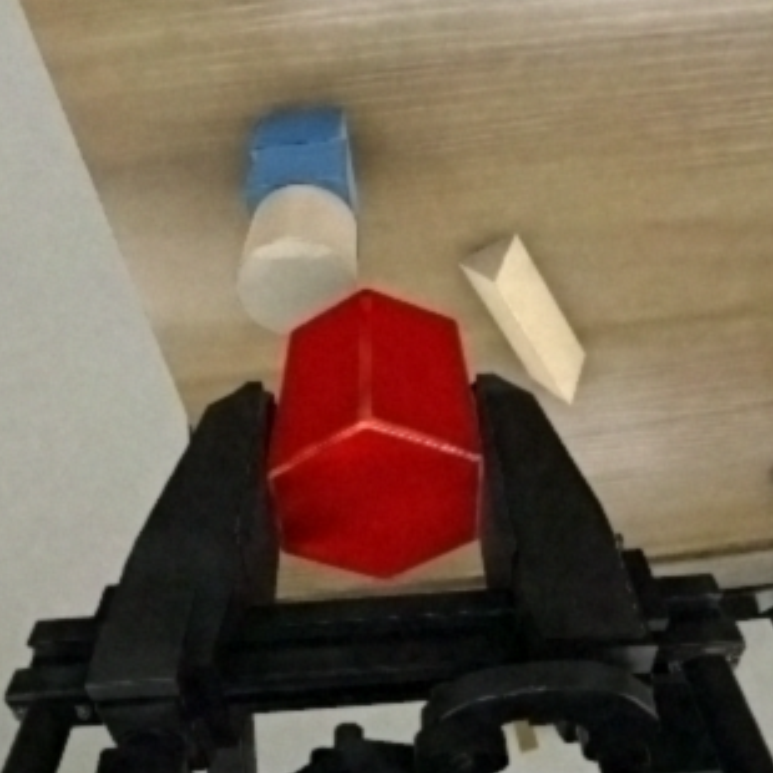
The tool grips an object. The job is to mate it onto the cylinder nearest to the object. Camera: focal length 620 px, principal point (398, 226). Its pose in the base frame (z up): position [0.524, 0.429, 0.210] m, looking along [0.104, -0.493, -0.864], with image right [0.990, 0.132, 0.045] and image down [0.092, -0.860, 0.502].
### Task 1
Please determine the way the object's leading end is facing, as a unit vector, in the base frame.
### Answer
[0.01, -0.04, -1.00]
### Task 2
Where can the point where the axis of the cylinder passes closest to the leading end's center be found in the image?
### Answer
(289, 326)
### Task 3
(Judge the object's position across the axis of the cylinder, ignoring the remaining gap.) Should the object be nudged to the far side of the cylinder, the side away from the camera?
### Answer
No
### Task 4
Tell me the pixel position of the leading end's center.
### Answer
(375, 361)
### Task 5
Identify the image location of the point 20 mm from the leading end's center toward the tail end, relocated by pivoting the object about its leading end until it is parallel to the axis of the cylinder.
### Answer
(376, 428)
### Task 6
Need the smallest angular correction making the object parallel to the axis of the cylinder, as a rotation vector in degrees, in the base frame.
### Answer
[2, 1, 0]
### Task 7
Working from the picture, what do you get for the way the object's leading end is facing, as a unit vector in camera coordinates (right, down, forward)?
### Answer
[-0.04, -0.46, 0.89]
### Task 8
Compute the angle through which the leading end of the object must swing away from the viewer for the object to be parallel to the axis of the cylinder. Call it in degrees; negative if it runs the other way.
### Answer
-2.4
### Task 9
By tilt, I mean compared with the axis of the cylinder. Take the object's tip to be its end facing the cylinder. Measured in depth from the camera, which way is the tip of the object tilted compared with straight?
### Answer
Away from the camera
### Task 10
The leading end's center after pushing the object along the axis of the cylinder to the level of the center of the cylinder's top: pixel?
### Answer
(375, 324)
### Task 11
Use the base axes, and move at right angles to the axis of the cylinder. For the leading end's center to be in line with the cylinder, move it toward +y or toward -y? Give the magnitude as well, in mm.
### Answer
9 mm +y
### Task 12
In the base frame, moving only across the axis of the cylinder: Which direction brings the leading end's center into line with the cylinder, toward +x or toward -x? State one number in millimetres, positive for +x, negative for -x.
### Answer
-20
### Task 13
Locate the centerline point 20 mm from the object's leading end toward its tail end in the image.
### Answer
(376, 425)
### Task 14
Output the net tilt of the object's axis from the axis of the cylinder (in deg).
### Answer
2.5
